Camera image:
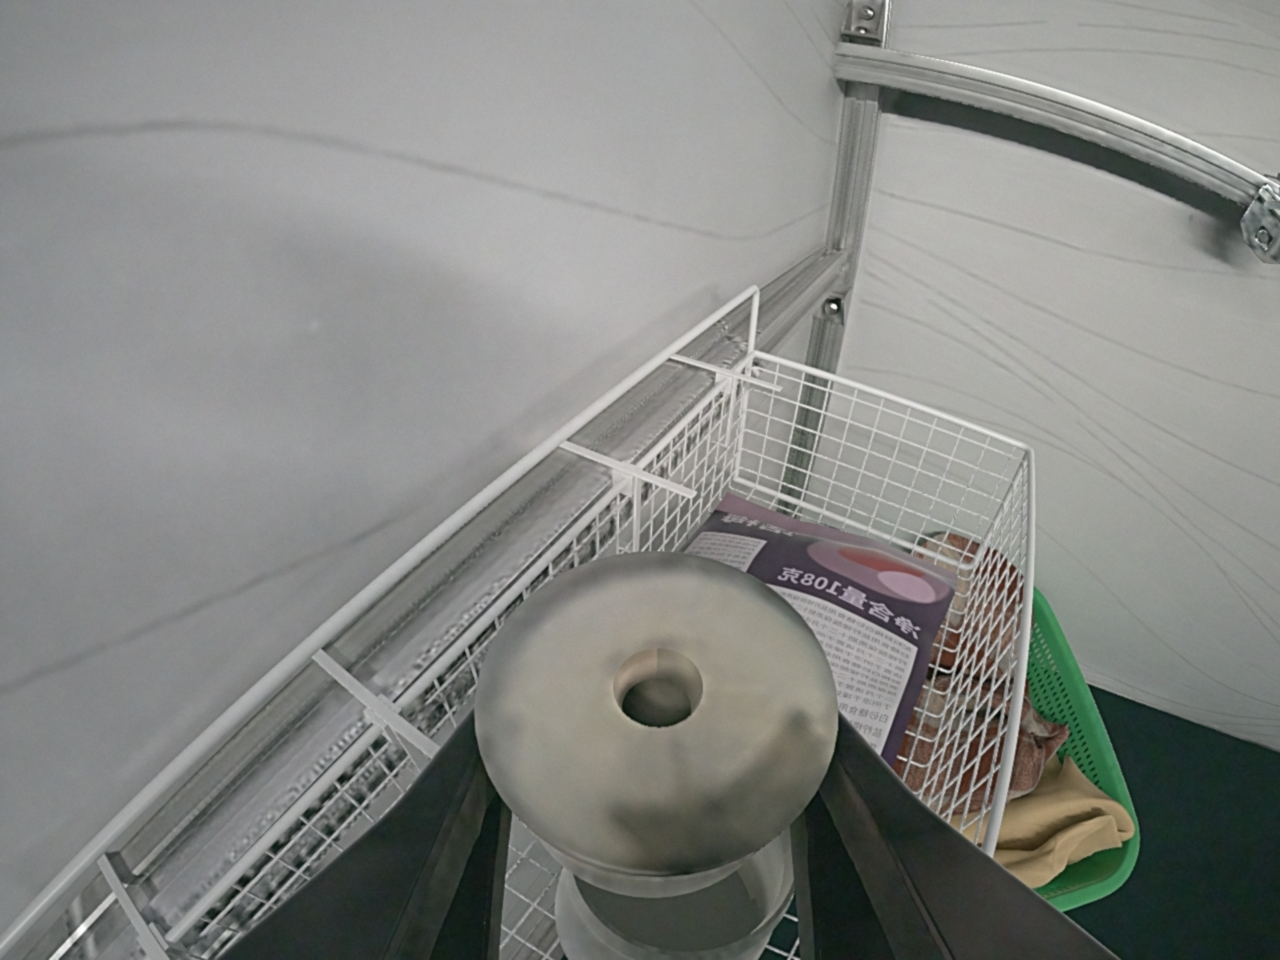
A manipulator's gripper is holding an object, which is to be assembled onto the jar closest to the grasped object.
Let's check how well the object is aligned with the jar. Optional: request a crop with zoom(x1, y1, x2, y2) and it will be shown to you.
zoom(270, 420, 810, 960)
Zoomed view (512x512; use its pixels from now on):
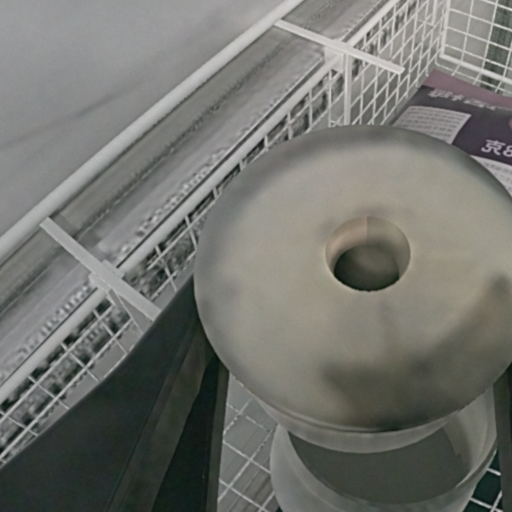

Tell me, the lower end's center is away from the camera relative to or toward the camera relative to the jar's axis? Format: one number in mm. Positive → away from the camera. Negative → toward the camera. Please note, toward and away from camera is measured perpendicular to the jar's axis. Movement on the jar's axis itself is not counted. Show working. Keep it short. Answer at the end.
Lower end at (362, 329), jar at (396, 403)
Gap along the axis ≈ 12.7 mm
Pushed straight on, it lands at (360, 352)
Its miss has a component of 44.6 px away from the camera
Scale that way ≈ 4.3 px/mm
Offset = 44.6 / 4.3 = 10.4 mm
Final answer: 10.4

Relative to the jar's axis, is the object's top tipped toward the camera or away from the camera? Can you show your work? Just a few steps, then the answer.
If it were straight, the object would be seen about 24° from end-on
It's seen about 18° from end-on
Its top leans 24 - 18 = 6° toward the camera, so its lower end points away from the camera
Final answer: Toward
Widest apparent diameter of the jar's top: 223 px
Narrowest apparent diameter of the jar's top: 200 px
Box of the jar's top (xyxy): [283, 307, 505, 508]
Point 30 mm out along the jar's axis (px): (411, 351)
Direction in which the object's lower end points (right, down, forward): [0.00, 0.71, 0.70]
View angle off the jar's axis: 17°
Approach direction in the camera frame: [-0.02, 0.78, 0.62]
